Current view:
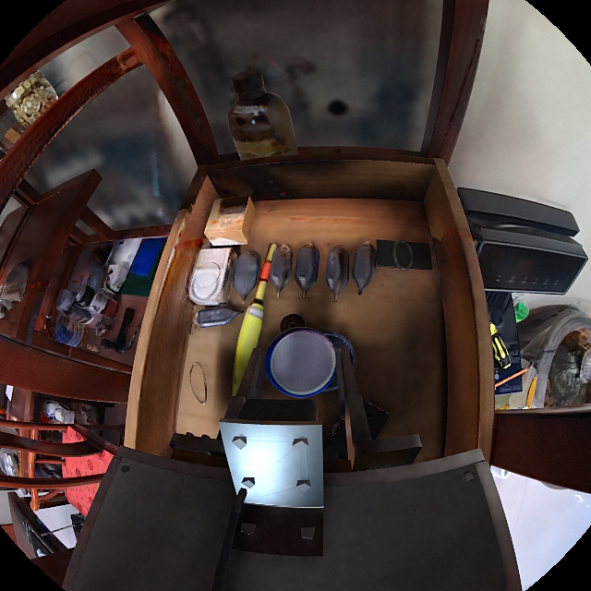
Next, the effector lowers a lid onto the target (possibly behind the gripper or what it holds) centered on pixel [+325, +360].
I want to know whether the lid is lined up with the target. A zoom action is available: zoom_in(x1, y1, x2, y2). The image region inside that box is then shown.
zoom_in(250, 290, 420, 460)
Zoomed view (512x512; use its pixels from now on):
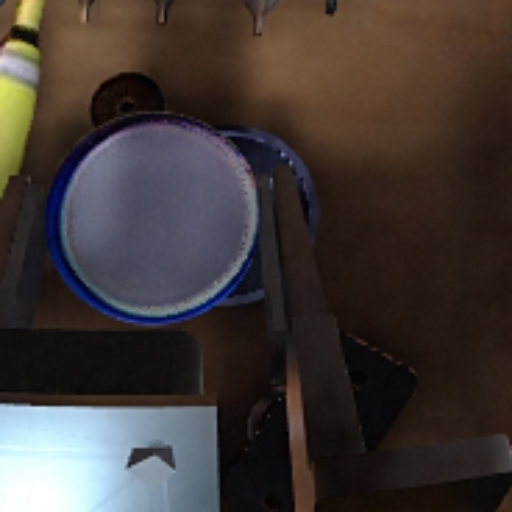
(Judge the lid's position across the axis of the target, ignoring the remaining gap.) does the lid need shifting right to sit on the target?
yes
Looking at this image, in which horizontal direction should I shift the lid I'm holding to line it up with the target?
To the right.
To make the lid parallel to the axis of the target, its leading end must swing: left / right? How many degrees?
2° right
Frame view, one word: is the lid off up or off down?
down
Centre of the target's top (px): (226, 213)
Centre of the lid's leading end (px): (153, 219)
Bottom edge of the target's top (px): (228, 306)
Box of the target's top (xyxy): [133, 123, 319, 306]
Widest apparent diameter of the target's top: 186 px
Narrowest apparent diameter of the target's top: 180 px
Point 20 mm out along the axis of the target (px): (222, 200)
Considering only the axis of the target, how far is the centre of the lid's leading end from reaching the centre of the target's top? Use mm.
Hard to tell when looking along the axis: roughly 4 to 24 mm. A side view would settle it.
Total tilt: 5°
